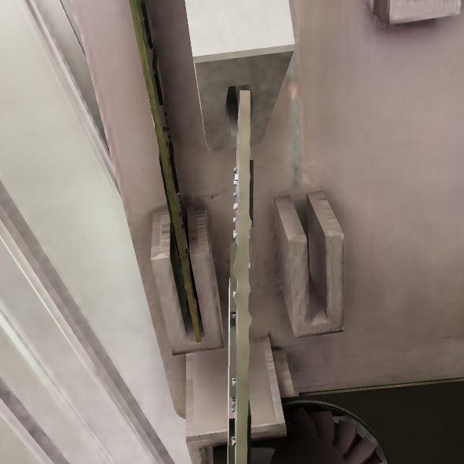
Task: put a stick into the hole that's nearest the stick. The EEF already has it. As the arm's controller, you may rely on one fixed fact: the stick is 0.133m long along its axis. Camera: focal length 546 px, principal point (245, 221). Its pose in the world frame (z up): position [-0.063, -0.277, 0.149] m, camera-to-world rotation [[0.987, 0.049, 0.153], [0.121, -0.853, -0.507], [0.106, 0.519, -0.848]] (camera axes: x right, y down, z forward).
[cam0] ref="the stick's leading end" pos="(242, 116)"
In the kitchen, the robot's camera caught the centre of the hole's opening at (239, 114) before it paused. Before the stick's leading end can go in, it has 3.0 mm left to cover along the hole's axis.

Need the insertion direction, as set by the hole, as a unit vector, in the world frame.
[-0.18, 0.80, -0.57]
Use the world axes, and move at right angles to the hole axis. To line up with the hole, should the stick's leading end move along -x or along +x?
+x
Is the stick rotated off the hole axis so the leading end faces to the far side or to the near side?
Near side
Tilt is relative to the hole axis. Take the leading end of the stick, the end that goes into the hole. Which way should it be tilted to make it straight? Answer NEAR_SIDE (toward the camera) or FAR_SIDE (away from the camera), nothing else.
FAR_SIDE
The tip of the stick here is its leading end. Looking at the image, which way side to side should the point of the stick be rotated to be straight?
Left
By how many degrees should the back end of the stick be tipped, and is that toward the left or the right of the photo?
8.6°, toward the right.
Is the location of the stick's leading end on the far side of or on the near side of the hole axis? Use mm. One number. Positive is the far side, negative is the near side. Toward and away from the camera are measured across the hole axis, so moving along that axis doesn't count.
-10
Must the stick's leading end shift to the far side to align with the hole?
Yes
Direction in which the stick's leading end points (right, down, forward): [0.01, -1.00, 0.02]
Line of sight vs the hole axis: 76.0 deg
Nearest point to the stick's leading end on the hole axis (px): (241, 131)
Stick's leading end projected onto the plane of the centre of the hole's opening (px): (239, 97)
